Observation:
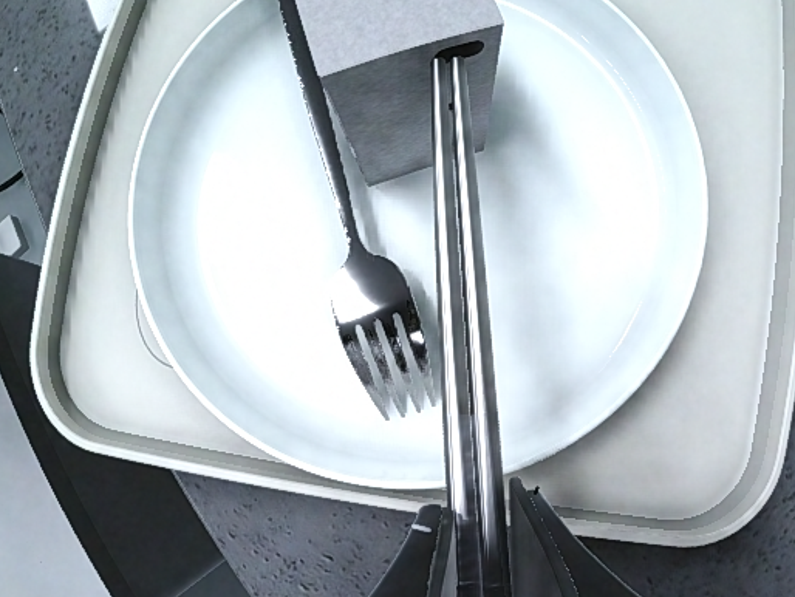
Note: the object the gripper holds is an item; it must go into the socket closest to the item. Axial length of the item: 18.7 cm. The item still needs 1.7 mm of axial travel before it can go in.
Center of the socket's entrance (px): [459, 52]
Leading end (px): [447, 58]
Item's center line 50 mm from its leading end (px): [461, 288]
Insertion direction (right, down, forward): [-0.32, -0.94, -0.06]
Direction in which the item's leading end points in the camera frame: [-0.06, -1.00, -0.06]
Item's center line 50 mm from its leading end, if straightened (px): [527, 276]
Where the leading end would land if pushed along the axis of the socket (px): [445, 52]
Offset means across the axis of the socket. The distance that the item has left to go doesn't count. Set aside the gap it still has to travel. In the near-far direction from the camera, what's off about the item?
It's too near the camera.
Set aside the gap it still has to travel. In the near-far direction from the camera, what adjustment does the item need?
Move it farther from the camera.
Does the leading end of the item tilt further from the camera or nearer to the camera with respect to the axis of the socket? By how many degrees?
Further, 2°
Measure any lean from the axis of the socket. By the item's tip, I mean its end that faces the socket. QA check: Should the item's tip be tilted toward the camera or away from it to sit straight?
The tip should be tilted 2° toward the camera.
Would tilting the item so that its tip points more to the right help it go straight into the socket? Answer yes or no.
no
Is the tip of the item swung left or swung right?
It's swung right.
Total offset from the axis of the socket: 3.4 mm
